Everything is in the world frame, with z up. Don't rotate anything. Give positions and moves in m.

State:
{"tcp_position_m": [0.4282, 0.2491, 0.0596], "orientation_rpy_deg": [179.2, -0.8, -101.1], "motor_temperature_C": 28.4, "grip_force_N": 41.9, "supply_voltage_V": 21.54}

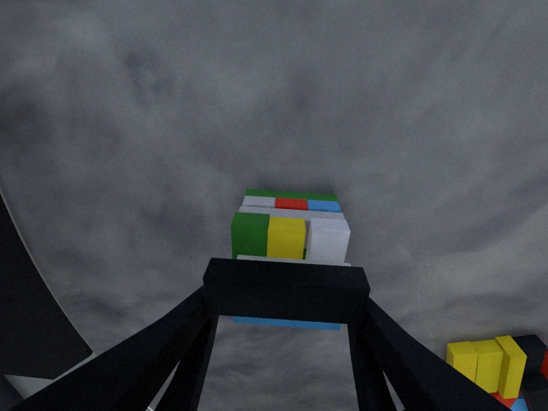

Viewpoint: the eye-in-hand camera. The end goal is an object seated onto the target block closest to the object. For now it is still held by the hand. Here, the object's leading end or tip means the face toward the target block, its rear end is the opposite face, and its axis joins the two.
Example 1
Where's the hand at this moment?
[0.4282, 0.2491, 0.0596]
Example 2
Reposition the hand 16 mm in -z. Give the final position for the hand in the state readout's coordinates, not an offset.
[0.4282, 0.2491, 0.0436]
